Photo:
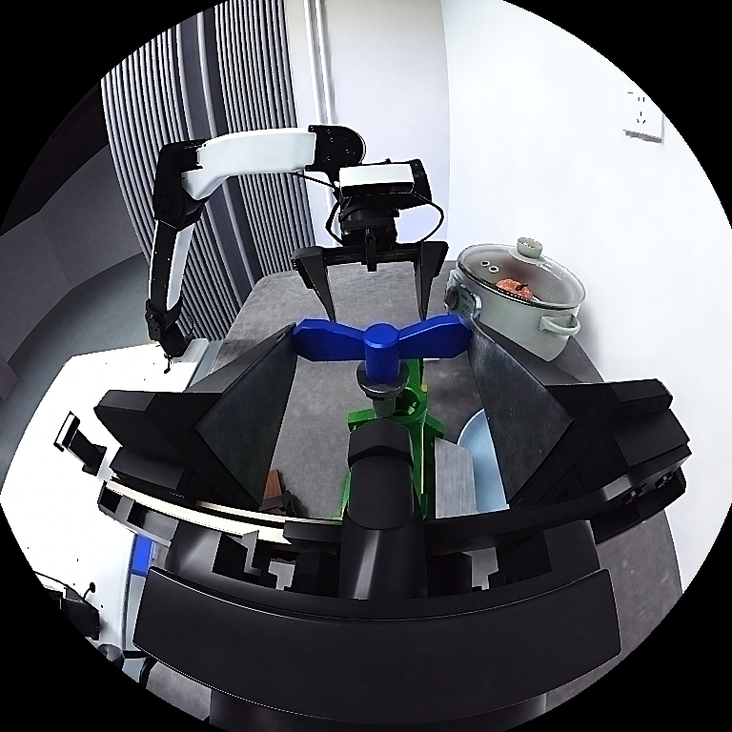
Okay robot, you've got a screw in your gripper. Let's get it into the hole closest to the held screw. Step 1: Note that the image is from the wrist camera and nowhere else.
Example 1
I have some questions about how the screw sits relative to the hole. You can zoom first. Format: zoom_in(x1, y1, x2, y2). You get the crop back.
zoom_in(320, 340, 460, 480)
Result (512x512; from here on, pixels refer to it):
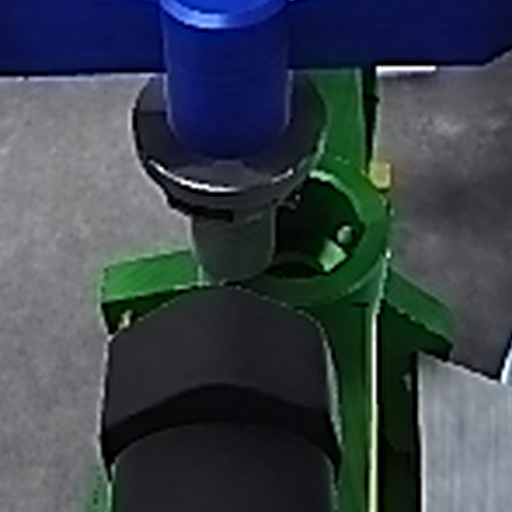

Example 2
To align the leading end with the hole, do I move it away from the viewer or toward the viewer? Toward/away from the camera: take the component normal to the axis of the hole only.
Away

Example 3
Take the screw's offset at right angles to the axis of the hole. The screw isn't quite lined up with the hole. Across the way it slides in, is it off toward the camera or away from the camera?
toward

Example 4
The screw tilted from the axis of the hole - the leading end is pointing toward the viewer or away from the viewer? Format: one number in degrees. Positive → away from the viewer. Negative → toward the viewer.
+1
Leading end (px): [233, 252]
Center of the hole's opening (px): [293, 220]
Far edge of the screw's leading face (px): [234, 219]
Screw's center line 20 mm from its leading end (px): [230, 166]
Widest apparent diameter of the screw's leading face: 82 px
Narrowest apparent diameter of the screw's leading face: 67 px
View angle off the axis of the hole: 37°
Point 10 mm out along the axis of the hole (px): [295, 178]
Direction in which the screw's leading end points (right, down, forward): [0.07, 0.69, 0.72]

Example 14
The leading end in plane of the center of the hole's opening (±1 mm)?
Yes
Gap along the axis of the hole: 0.7 mm
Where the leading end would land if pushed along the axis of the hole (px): [233, 254]
